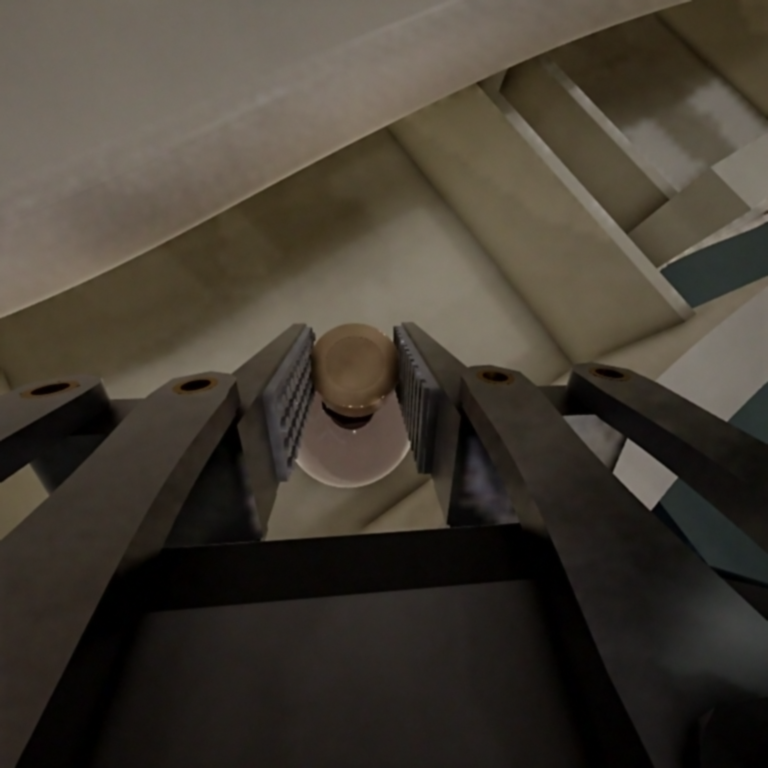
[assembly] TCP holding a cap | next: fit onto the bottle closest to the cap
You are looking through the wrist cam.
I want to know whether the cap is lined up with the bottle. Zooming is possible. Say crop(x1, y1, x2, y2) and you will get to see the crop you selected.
crop(260, 300, 430, 470)
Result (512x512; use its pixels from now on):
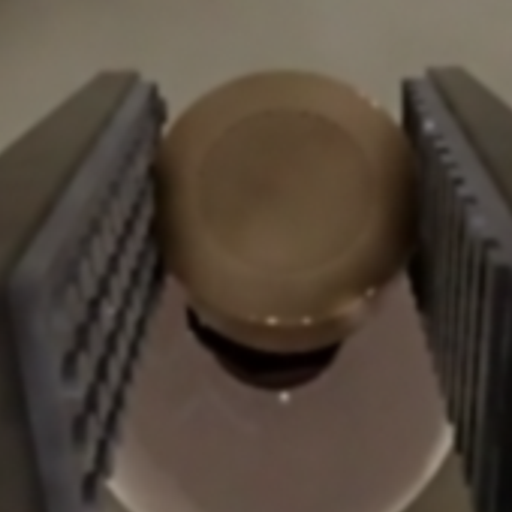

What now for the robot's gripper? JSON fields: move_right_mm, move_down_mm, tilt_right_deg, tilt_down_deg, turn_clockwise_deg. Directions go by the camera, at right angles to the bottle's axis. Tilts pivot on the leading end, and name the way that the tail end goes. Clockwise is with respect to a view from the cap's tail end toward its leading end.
{"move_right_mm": -1.6, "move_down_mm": 4.9, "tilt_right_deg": 2, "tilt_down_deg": 4, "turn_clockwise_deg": 0}

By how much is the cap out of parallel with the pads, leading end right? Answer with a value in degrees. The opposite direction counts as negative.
0

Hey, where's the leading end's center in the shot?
(289, 234)

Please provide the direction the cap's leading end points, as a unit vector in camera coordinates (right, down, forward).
[-0.07, 0.31, 0.95]

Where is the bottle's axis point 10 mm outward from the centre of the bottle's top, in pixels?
(275, 261)

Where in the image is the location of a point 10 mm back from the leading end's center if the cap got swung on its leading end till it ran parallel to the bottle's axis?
(290, 211)

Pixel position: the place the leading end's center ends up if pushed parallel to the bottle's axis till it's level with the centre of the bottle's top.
(289, 241)

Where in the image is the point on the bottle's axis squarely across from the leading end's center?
(275, 274)
